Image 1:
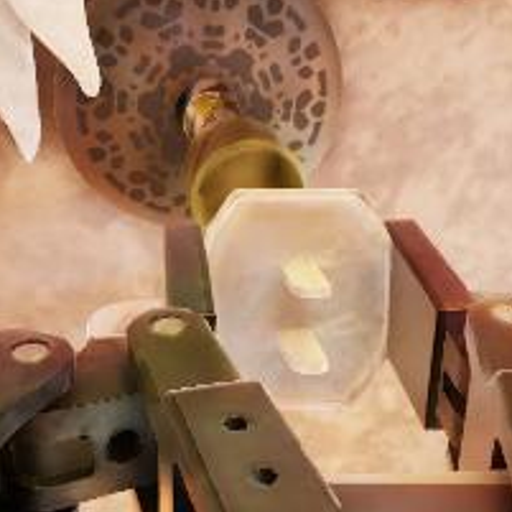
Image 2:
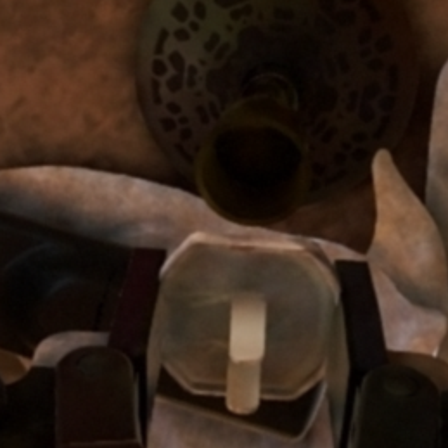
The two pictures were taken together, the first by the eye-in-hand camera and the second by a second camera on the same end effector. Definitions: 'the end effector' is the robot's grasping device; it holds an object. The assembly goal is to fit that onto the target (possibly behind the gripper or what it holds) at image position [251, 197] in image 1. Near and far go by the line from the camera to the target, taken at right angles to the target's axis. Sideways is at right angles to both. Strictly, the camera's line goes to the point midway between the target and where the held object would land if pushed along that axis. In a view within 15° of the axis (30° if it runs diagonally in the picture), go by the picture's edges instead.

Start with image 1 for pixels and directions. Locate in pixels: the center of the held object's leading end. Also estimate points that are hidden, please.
(292, 297)
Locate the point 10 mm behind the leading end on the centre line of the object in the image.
(303, 314)
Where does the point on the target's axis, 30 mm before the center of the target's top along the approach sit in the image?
(278, 252)
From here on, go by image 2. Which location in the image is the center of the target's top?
(253, 173)
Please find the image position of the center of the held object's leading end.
(247, 315)
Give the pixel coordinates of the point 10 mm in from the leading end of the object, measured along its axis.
(245, 351)
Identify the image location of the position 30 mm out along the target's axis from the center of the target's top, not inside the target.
(241, 223)
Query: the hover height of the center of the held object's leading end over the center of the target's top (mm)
60 mm
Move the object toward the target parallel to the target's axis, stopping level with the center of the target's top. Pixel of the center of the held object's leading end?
(268, 195)
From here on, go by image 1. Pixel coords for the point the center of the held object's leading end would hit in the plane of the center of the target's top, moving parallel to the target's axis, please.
(234, 176)
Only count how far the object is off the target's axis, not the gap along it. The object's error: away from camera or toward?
Toward the camera.
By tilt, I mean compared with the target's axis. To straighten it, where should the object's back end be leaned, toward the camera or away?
It should be leaned away from the camera.
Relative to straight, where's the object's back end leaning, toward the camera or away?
It's leaning toward the camera.
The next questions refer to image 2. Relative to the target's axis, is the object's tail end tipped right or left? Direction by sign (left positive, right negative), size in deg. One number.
-5
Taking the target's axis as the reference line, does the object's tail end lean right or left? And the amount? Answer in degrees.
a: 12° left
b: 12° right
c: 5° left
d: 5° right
d
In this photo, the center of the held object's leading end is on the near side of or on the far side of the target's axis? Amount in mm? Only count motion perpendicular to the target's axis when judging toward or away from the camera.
far side, 5 mm
